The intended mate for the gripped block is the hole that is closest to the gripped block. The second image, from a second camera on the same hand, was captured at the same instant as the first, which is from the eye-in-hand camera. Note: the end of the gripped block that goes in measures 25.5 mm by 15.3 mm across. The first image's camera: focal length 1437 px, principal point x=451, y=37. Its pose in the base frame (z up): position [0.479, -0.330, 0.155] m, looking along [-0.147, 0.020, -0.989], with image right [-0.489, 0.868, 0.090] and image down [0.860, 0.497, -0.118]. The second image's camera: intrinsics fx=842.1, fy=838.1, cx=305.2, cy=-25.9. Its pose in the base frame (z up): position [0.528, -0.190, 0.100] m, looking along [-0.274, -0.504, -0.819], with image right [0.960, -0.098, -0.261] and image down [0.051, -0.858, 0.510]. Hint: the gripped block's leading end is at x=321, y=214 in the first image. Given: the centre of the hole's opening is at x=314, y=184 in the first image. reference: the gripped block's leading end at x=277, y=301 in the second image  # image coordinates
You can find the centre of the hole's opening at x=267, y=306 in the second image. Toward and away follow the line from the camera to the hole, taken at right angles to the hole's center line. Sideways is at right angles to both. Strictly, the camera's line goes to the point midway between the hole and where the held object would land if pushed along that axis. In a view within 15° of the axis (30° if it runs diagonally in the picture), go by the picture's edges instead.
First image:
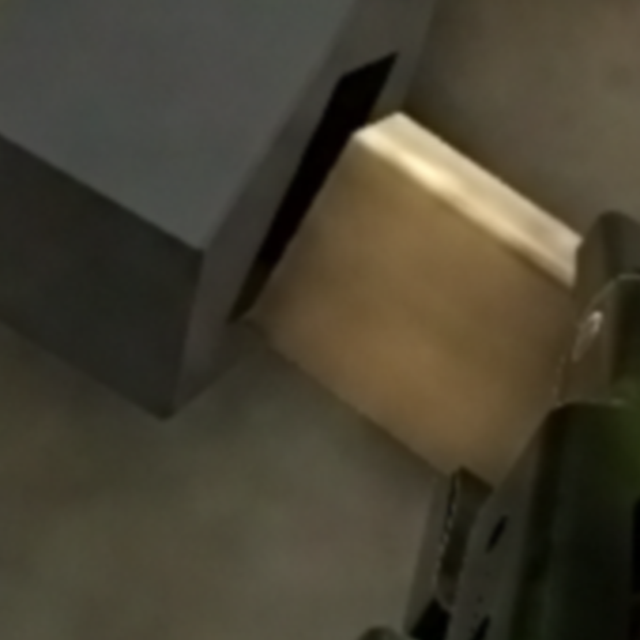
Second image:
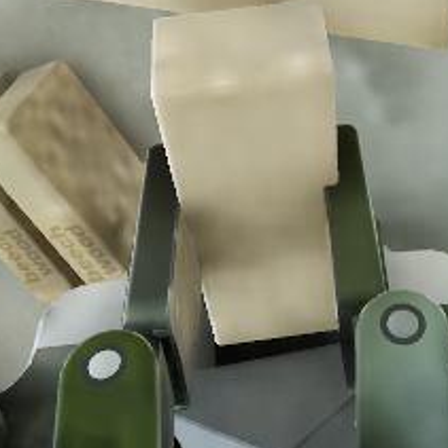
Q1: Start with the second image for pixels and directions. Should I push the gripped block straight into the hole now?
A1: Not yet. Tilt the gripped block's rear end 4° to the left and 2° away from the viewer, pivoting on its leading end. Move the gripped block 2.1 mm to the left. Then guide it straight in.

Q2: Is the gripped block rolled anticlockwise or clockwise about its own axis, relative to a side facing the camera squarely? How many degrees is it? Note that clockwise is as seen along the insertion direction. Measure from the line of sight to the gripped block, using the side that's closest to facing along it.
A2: 6° clockwise
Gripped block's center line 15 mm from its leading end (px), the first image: x=435, y=292
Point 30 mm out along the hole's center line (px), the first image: x=557, y=322
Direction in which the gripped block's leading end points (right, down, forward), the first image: [-0.83, -0.53, 0.18]
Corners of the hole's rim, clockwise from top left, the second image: x=191, y=274, x=334, y=246, x=350, y=341, x=193, y=371
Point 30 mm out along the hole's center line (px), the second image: x=237, y=225
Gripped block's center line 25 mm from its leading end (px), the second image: x=264, y=235
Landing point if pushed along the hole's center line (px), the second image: x=278, y=306
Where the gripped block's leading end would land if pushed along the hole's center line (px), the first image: x=303, y=204

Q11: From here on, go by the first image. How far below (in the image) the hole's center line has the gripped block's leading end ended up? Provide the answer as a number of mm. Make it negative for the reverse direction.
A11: +2.4

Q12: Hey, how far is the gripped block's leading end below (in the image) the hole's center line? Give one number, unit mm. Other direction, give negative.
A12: +2.4
